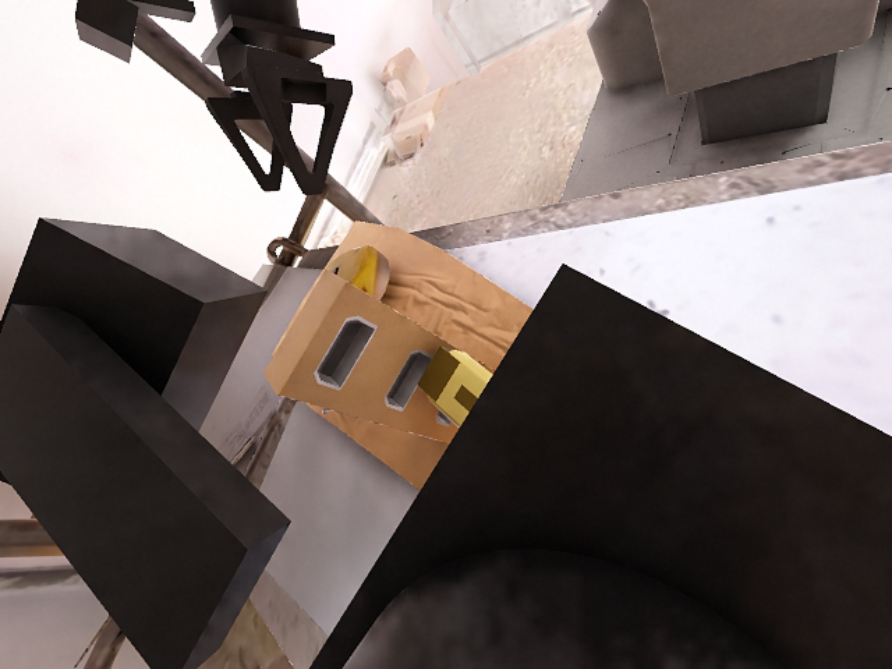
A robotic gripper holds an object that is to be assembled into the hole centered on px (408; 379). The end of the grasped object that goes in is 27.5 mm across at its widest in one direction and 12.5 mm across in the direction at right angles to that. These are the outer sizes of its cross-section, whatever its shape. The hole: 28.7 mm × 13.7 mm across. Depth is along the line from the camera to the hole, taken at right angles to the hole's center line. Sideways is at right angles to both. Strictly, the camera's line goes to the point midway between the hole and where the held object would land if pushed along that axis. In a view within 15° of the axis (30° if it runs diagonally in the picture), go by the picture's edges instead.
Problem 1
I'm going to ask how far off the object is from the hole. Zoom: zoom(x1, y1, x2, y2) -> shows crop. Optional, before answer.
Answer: zoom(350, 280, 510, 440)
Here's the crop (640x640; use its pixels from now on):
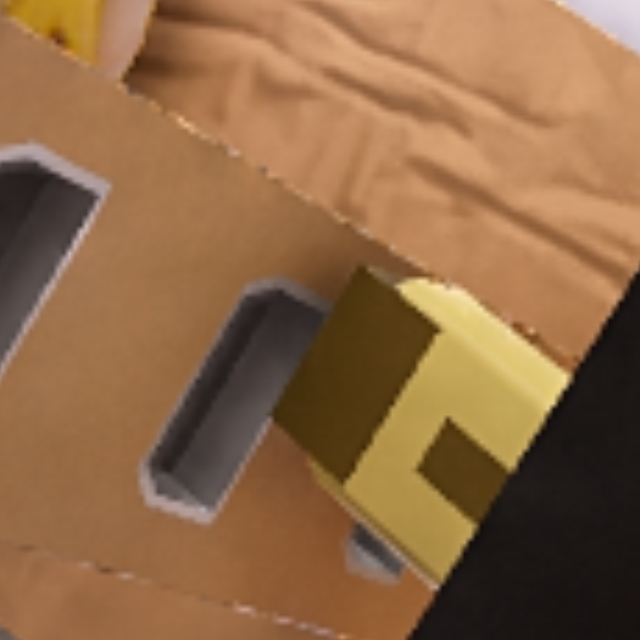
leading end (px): (345, 347)
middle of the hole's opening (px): (234, 398)
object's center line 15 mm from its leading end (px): (424, 416)
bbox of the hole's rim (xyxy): [148, 290, 321, 513]
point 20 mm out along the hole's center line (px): (331, 473)
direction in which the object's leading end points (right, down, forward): [-0.63, -0.48, 0.61]
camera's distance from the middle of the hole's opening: 18.1 cm
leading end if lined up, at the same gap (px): (253, 413)
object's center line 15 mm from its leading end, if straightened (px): (422, 399)
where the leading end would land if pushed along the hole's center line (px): (324, 334)

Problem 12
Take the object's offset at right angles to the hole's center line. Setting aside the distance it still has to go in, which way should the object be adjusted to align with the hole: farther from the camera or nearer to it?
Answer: Nearer

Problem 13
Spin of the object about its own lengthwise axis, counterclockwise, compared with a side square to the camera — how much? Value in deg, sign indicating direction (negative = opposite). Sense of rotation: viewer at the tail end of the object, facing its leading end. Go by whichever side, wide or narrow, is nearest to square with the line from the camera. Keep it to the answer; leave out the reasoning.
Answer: 17

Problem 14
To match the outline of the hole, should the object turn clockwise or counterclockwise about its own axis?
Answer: clockwise

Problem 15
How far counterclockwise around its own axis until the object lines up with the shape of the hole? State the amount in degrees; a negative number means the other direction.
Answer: -7

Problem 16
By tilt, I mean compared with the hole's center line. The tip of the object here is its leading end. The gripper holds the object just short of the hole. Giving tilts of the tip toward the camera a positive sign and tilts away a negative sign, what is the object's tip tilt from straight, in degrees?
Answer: +9°

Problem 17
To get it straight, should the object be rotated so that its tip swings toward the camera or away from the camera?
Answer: Away from the camera
